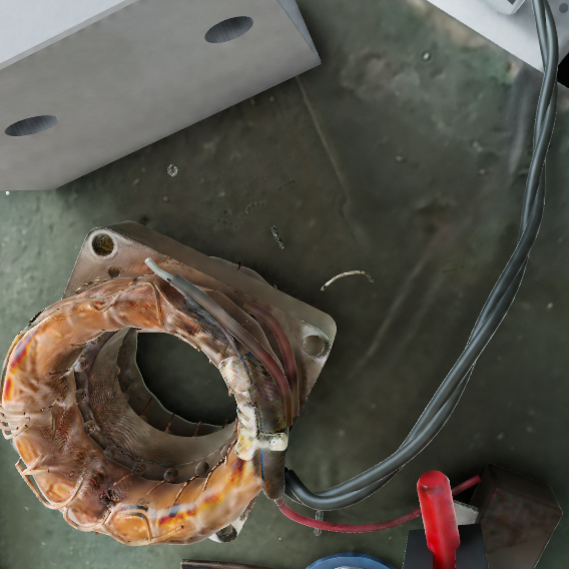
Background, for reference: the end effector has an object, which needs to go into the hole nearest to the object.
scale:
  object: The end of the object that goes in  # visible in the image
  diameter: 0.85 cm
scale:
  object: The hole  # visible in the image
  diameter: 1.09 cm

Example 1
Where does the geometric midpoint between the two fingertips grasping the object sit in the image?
(449, 554)
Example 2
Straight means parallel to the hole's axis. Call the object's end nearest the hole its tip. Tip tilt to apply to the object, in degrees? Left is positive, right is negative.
+12°
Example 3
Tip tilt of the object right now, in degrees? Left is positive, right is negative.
-12°
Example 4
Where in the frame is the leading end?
(431, 478)
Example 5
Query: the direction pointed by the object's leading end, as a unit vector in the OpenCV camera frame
[-0.19, -0.95, -0.24]
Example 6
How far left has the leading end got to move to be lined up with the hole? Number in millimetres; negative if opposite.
0.0
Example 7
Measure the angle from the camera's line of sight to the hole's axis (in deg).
70 degrees
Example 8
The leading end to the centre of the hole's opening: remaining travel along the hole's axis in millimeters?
112.2 mm
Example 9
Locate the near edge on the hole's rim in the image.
(224, 20)
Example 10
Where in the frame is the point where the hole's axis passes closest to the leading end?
(431, 477)
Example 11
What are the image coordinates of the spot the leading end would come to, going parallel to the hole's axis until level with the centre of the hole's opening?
(229, 29)
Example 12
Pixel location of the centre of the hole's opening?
(229, 30)
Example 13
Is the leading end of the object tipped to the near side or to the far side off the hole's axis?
near side
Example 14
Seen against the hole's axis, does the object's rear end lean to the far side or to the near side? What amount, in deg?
far side, 5 degrees
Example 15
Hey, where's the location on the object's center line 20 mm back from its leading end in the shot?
(444, 545)
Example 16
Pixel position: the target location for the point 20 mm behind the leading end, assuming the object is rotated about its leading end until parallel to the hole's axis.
(461, 544)
